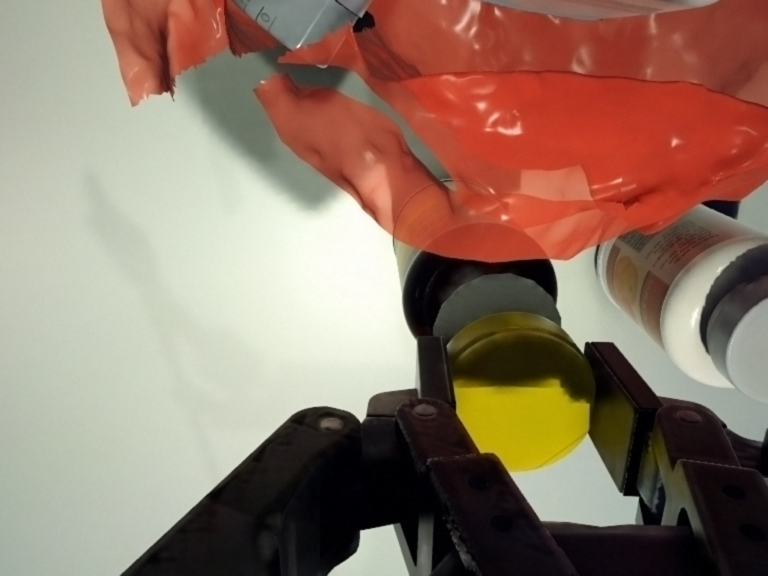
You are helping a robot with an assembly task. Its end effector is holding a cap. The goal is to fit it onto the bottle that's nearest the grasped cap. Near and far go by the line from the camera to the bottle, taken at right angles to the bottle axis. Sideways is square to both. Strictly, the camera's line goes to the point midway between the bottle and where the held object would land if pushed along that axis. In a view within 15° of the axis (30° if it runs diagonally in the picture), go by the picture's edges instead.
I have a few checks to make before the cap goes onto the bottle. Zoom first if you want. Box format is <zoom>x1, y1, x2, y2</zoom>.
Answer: <zoom>370, 190, 650, 470</zoom>
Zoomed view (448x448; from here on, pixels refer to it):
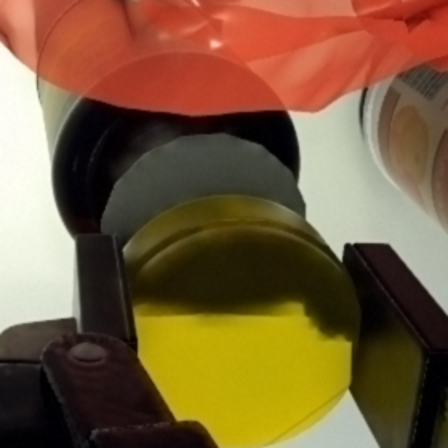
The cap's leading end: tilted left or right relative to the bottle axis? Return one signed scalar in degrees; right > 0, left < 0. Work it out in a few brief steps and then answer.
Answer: Leading end at [222, 302]
10 mm back along its center line: [233, 332]
If it were straight, that would be at [236, 332]
The difference has a component of 2.8 px left
At about 6.29 px/mm, that's 2.8 / 6.29 = 0.4 mm
Its back end leans asin(0.4 / 10) = 2° that way, so its leading end points right
Answer: 2
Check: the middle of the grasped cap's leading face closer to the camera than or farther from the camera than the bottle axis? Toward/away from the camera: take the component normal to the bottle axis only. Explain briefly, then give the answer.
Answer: Leading end at [222, 302], bottle at [203, 231]
Gap along the axis ≈ 8.1 mm
Pushed straight on, it lands at [212, 280]
Its miss has a component of 48.1 px farther from the camera
Scale that way ≈ 5.09 px/mm
Offset = 48.1 / 5.09 = 9.4 mm
Answer: farther
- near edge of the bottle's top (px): [163, 144]
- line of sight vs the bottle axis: 27 degrees
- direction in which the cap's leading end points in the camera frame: [0.02, -0.35, 0.94]
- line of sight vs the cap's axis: 30 degrees
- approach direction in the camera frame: [-0.03, -0.34, 0.94]
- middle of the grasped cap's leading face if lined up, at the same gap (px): [213, 252]
